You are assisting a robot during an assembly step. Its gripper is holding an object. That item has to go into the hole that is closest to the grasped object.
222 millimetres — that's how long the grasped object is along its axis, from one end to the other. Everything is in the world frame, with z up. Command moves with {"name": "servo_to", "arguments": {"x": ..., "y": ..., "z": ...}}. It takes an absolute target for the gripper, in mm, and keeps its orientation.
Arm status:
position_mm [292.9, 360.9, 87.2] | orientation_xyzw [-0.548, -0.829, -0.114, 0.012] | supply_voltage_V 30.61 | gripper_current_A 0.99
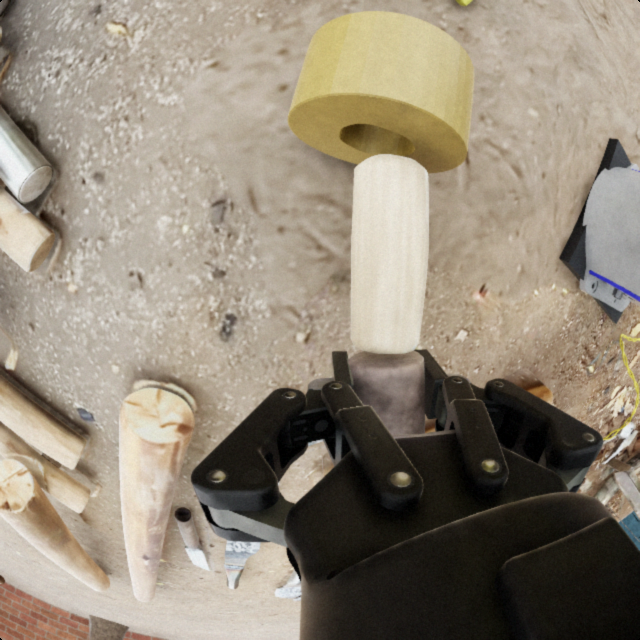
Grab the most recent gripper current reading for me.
0.99 A
